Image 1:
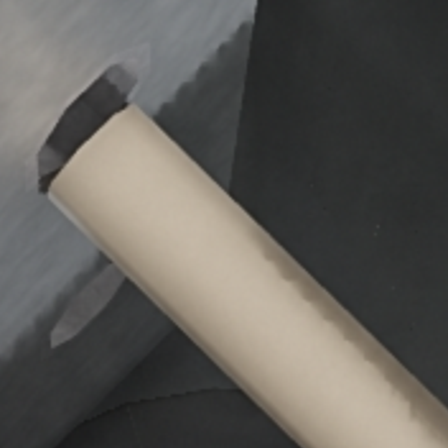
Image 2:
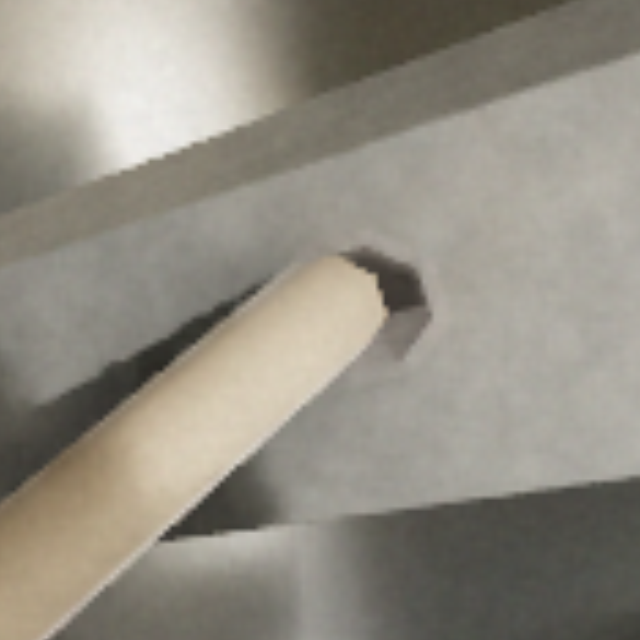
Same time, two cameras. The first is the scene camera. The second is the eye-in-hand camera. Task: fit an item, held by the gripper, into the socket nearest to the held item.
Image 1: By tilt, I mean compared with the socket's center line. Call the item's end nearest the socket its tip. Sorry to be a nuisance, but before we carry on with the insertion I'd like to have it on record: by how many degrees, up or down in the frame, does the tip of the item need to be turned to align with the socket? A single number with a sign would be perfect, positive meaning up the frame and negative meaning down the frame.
-3°
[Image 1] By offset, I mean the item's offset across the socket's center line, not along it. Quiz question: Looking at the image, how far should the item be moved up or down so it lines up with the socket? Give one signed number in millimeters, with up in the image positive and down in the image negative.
+2.0 mm
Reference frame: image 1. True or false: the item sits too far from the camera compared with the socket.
True
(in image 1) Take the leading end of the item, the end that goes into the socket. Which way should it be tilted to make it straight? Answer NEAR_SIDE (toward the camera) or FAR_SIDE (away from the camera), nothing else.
FAR_SIDE
